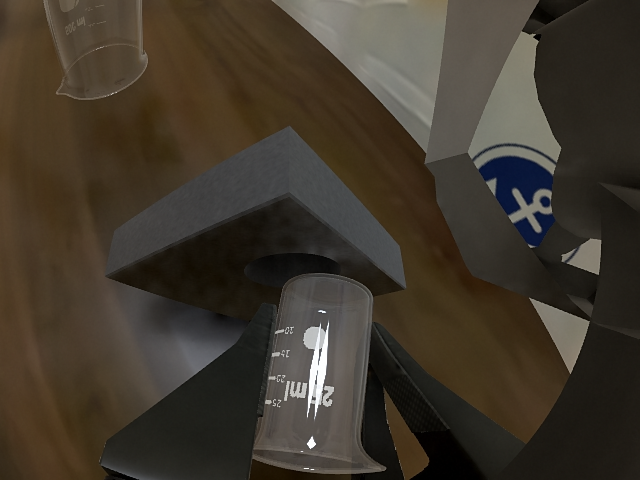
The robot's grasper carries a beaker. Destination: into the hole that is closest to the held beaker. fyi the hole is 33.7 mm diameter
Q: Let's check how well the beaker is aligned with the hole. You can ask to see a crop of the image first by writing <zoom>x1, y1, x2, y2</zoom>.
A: <zoom>160, 190, 450, 480</zoom>
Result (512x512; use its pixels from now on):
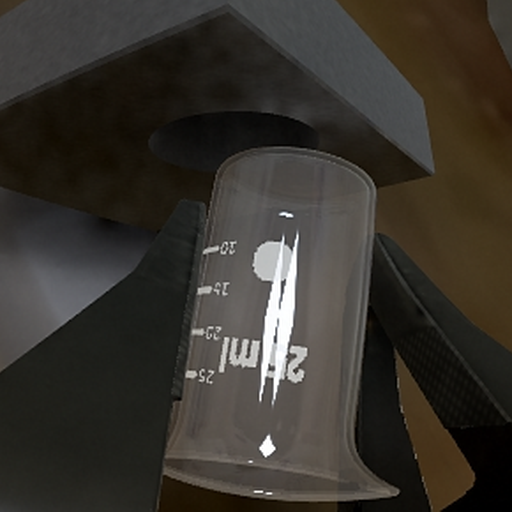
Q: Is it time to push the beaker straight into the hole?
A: No. Tilt the beaker's back end 11° to the right and 5° away from the viewer, pivoting on its leading end. Move the beaker 12.4 mm to the left and 4.4 mm toward the viewer. Then push it straight in.
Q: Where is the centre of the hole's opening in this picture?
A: (234, 146)
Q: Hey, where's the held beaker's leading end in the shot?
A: (297, 175)
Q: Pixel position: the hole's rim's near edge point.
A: (227, 111)
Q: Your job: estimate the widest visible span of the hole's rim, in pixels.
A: 171 px
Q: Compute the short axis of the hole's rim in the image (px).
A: 61 px
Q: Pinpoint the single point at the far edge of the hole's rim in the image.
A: (239, 172)
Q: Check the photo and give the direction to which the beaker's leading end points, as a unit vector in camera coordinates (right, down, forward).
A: [0.13, -0.85, 0.51]
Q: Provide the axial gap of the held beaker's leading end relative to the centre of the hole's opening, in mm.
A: 5.2 mm
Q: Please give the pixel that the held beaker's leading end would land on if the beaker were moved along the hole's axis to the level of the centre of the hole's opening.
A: (296, 151)
